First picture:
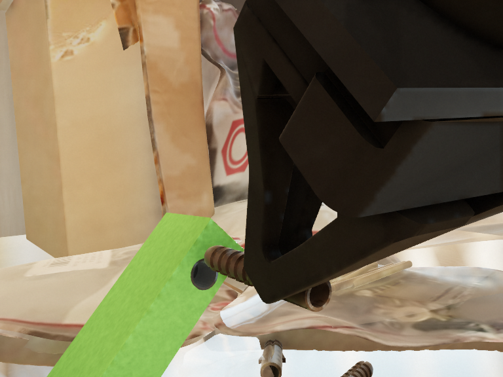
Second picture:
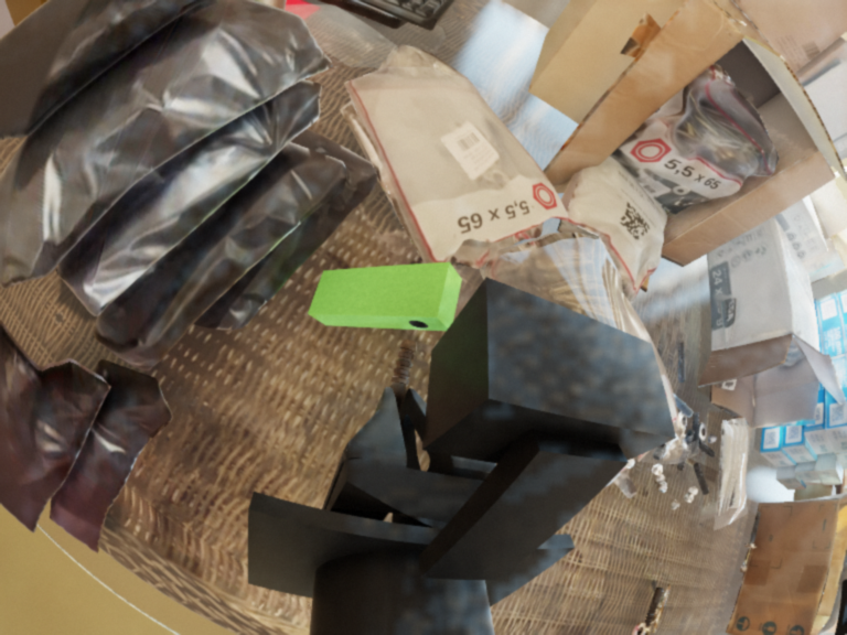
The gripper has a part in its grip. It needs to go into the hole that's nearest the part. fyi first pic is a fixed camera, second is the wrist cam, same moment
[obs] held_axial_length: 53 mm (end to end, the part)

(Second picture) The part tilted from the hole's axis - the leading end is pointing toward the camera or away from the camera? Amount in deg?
toward, 5°
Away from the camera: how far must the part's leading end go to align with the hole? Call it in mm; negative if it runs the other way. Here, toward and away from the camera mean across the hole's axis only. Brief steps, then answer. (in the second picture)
The second picture: leading end at (409, 340), hole at (418, 324)
The first picture: leading end at (212, 256), hole at (204, 274)
Let g be the gap along the axis, d the offset away from the second picture's camera, and s the offset to the right in the second picture
s ≈ -2.4 mm
In the second picture it looks 9.7 mm out along the axis: 0.94 g + 0.33 d = 9.7
In the first picture it looks -6.5 mm across the axis (down is positive): 0.82 d - 0.57 s = -6.5
Solving: g = 13.7 mm, d = -9.6 mm
=> 9.6
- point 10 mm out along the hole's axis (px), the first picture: (219, 278)
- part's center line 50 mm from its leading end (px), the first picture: (312, 291)
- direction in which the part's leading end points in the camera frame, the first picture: [-0.60, -0.11, 0.79]
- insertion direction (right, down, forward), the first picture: [-0.58, -0.03, 0.82]
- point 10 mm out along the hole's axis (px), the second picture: (414, 340)
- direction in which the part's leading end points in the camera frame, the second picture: [0.23, -0.94, 0.26]
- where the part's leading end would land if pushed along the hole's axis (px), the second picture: (415, 317)
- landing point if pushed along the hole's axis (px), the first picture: (192, 252)
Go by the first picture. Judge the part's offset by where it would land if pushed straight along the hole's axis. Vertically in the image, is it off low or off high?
High
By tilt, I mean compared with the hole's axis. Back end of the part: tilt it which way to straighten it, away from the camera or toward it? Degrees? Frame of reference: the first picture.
Toward the camera, 3°
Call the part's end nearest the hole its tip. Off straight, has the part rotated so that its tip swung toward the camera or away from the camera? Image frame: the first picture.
Toward the camera
